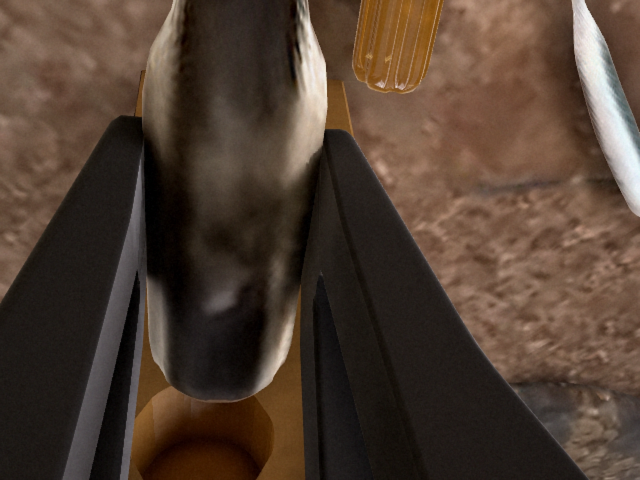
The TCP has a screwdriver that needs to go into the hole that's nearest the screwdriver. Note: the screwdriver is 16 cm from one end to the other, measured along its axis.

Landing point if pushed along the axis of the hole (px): (217, 433)
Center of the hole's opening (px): (202, 436)
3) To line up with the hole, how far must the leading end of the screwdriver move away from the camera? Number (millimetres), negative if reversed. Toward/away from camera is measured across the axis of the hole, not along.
-0.5
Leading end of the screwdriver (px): (219, 362)
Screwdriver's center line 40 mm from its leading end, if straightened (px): (227, 112)
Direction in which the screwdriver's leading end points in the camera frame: [-0.12, 0.72, 0.68]
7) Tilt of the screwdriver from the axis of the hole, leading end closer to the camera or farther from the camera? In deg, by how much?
0°
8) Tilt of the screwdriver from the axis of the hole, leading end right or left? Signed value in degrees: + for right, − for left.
-1
